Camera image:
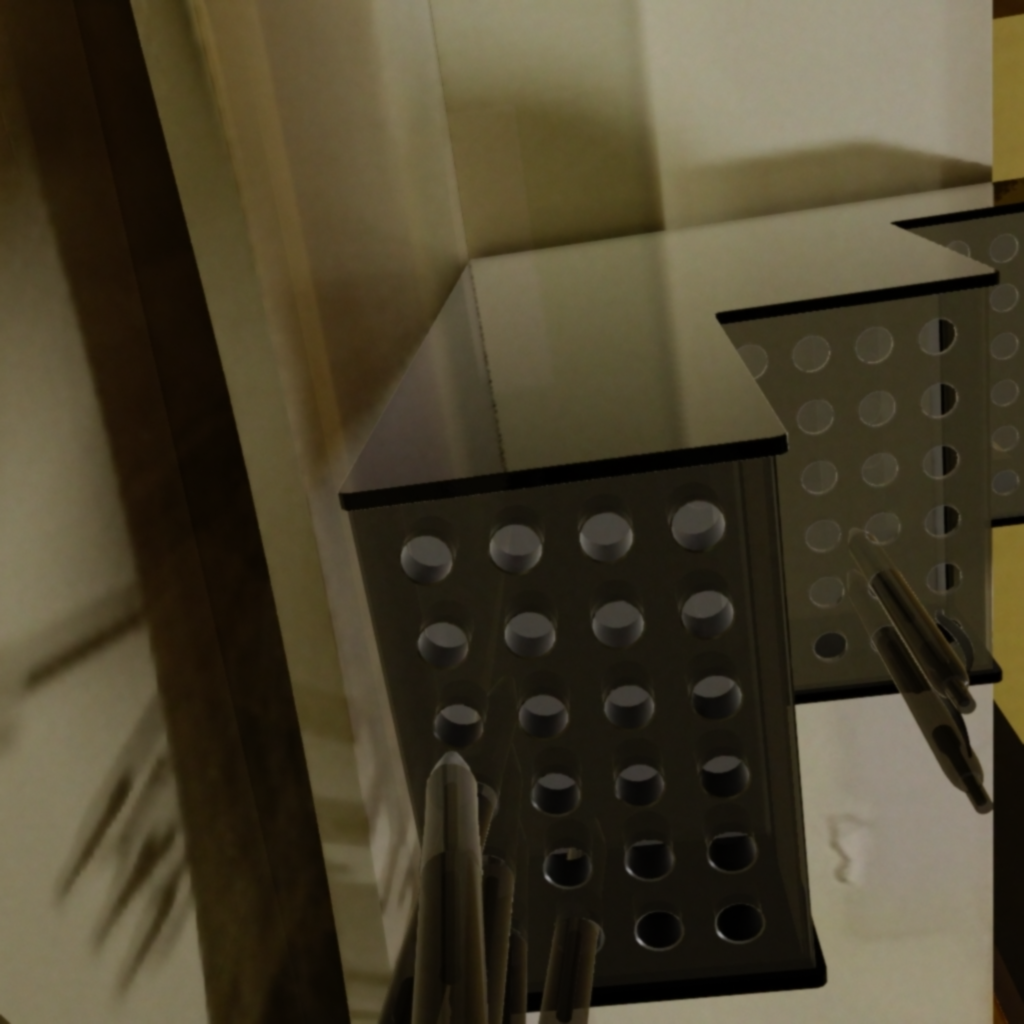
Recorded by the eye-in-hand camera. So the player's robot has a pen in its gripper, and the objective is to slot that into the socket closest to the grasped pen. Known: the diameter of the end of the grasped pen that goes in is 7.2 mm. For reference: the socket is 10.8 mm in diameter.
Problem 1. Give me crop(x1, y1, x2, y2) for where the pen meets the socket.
crop(340, 650, 570, 880)
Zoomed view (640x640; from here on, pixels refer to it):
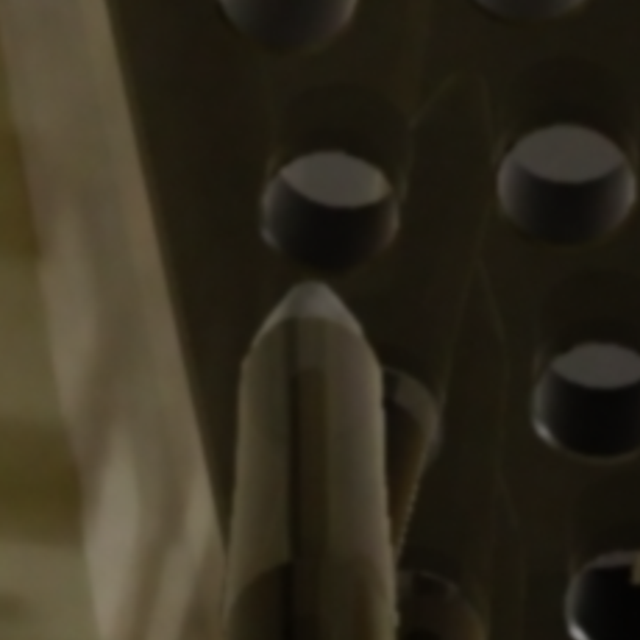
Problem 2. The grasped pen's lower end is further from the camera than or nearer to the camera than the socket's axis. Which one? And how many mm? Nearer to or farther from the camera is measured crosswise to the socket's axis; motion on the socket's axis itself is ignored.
Further, 3 mm
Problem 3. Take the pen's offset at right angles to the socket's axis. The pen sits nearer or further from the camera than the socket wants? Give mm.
Further, 3 mm.
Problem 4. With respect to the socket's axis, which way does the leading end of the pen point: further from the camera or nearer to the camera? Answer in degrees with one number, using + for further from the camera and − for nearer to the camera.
12
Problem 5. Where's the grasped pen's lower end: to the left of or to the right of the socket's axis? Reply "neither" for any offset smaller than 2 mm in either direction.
neither
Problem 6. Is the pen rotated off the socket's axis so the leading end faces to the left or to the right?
Left
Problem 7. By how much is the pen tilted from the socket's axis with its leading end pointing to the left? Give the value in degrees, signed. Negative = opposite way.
4
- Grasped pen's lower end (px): (310, 298)
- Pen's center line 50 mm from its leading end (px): (308, 600)
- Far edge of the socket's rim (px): (319, 270)
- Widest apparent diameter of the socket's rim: 135 px
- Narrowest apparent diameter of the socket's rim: 116 px
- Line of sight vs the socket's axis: 32°
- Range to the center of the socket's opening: 26.1 cm
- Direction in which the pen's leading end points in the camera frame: [-0.05, -0.17, 0.98]
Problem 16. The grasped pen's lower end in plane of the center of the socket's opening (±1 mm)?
No
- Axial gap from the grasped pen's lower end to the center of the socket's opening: 8 mm
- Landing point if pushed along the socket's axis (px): (322, 244)
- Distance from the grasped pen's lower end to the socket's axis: 3 mm
